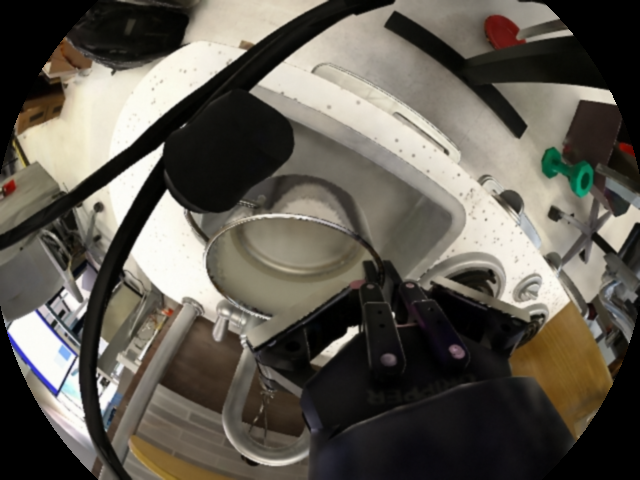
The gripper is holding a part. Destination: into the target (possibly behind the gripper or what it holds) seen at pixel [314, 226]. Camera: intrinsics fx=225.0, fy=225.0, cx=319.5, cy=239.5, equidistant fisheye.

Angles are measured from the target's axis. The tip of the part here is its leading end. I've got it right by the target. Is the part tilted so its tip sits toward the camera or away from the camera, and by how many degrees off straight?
Tip toward the camera, 8°
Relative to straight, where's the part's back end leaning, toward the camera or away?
It's leaning away from the camera.
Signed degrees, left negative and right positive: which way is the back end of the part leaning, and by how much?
+9°
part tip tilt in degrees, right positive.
-9
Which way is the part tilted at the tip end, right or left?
Left
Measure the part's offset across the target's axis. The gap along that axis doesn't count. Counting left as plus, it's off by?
12 mm
